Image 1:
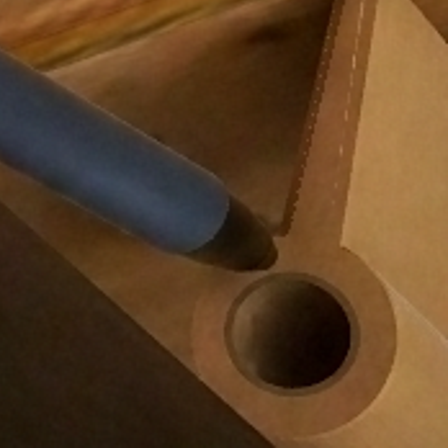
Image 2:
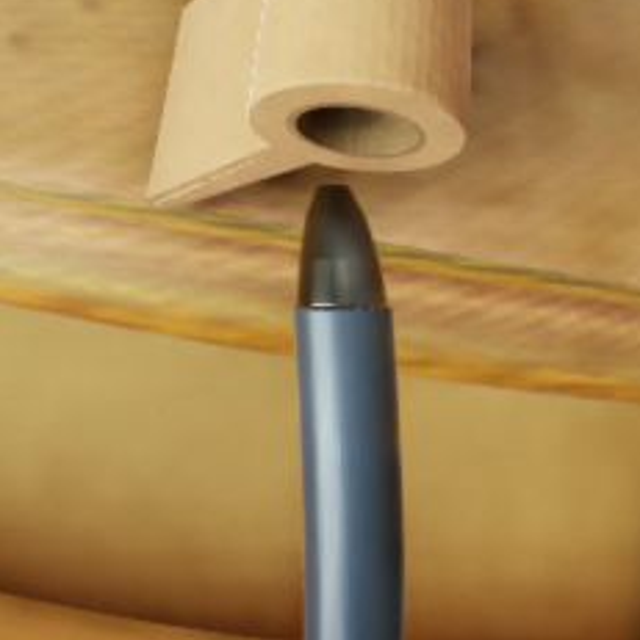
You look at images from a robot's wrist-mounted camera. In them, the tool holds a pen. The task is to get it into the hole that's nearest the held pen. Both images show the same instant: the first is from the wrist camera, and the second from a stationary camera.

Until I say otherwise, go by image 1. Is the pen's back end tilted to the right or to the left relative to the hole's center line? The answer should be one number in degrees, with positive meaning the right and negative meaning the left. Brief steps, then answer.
Leading end at (266, 257)
30 mm back along its center line: (64, 141)
If it were straight, that would be at (134, 139)
The difference has a component of 71.1 px to the left
At about 10.15 px/mm, that's 71.1 / 10.15 = 7.0 mm
Its back end leans asin(7.0 / 30) = 13° that way, so its leading end points to the right
=> -13
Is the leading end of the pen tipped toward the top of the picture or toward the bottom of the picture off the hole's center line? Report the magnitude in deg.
Down, 6 degrees
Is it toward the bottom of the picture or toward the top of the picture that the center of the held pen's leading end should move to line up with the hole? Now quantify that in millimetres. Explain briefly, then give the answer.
Leading end at (266, 257), hole at (290, 333)
Gap along the axis ≈ 3.1 mm
Pushed straight in, it lands at (278, 268)
Its miss has a component of 65.2 px toward the top of the picture
Scale that way ≈ 9.54 px/mm
Offset = 65.2 / 9.54 = 6.8 mm
=> Down, 6.8 mm
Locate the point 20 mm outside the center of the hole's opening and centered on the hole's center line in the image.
(205, 260)
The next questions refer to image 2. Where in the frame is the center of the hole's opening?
(356, 132)
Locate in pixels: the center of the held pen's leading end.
(331, 184)
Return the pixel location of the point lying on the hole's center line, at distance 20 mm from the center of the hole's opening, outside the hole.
(328, 342)
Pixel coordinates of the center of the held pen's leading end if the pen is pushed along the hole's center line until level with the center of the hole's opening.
(335, 155)
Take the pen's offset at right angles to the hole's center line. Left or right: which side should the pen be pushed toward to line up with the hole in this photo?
right
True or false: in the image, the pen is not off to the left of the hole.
False
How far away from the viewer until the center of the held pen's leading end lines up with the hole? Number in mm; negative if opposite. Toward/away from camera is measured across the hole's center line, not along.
-6.7
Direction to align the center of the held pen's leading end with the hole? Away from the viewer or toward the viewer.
Toward
